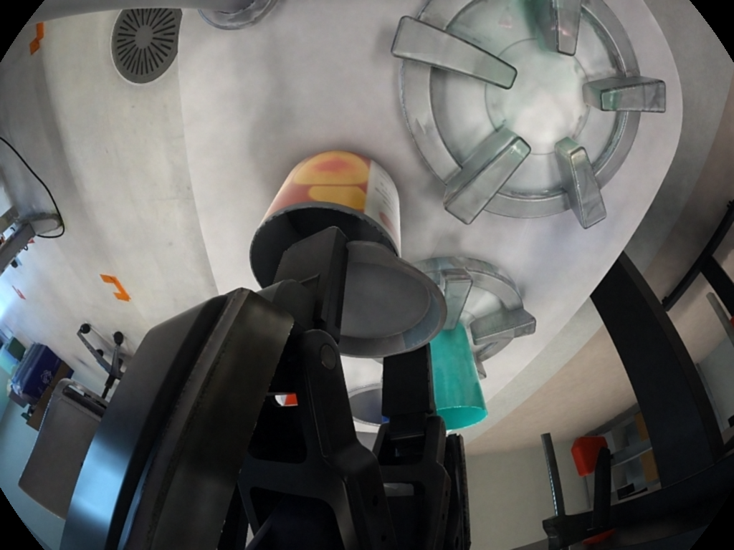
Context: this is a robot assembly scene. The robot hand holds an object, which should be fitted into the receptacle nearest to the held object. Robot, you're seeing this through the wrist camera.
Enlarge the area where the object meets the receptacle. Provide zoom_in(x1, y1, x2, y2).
zoom_in(190, 70, 610, 490)
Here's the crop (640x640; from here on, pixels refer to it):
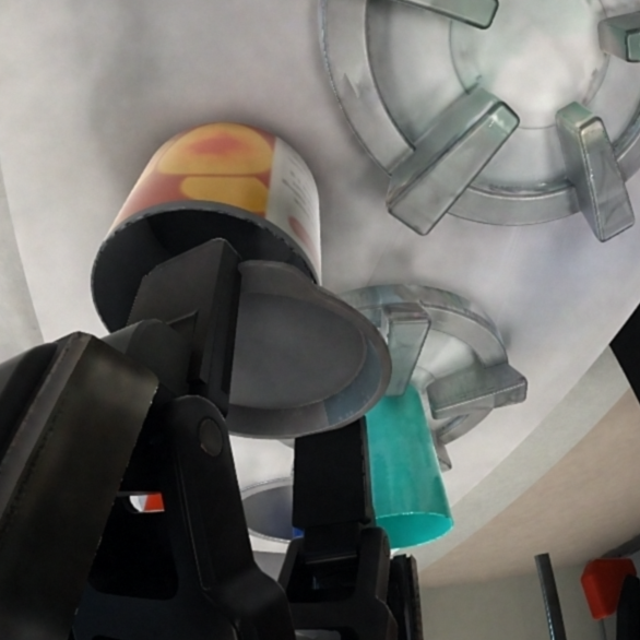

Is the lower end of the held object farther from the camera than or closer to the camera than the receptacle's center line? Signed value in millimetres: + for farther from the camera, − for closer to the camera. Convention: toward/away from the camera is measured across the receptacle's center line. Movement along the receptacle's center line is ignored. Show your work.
Leading end at (261, 351), receptacle at (202, 310)
Gap along the axis ≈ 6.4 mm
Pushed straight in, it lands at (263, 333)
Its miss has a component of 13.7 px farther from the camera
Scale that way ≈ 2.65 px/mm
Offset = 13.7 / 2.65 = 5.2 mm
Answer: 5.2

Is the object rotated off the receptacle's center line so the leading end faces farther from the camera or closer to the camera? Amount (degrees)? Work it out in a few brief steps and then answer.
Leading end at (261, 351)
10 mm back along its center line: (258, 382)
If it were straight, that would be at (259, 381)
The difference has a component of 1.7 px farther from the camera
At about 2.49 px/mm, that's 1.7 / 2.49 = 0.7 mm
Its back end leans asin(0.7 / 10) = 4° that way, so its leading end points closer to the camera
Answer: closer, 4 degrees

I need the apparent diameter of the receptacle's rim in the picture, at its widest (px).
226 px

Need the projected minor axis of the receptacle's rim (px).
165 px

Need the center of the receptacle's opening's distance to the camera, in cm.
11.8 cm

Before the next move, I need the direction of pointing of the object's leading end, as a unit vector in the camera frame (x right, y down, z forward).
[0.06, -0.73, 0.68]
